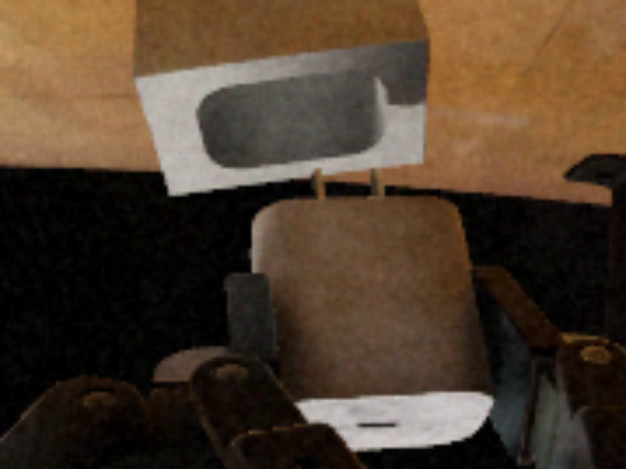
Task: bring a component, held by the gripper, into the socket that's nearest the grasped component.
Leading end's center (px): (345, 172)
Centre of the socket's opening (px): (293, 122)
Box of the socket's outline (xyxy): [196, 70, 386, 169]
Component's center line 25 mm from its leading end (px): (359, 272)
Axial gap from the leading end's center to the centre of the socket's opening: 17.5 mm
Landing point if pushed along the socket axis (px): (334, 115)
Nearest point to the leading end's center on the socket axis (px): (301, 179)

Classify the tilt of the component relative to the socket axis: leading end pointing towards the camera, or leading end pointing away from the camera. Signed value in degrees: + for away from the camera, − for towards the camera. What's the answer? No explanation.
-3

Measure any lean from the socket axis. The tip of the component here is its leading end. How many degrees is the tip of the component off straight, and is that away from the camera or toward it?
3°, toward the camera

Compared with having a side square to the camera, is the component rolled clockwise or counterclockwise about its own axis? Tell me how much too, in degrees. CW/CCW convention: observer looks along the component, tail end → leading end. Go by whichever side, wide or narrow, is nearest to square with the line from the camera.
11° clockwise

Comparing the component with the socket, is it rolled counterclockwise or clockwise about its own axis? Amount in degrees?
8° clockwise

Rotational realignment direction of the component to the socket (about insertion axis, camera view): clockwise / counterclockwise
counterclockwise

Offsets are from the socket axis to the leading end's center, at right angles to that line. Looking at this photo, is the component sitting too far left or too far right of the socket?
It's sitting too far right.

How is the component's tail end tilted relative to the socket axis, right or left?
Left

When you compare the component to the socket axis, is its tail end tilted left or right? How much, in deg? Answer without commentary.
2° left

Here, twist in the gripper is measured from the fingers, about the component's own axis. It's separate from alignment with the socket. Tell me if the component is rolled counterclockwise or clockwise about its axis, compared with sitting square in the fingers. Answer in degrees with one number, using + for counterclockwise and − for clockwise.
0
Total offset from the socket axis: 9.5 mm
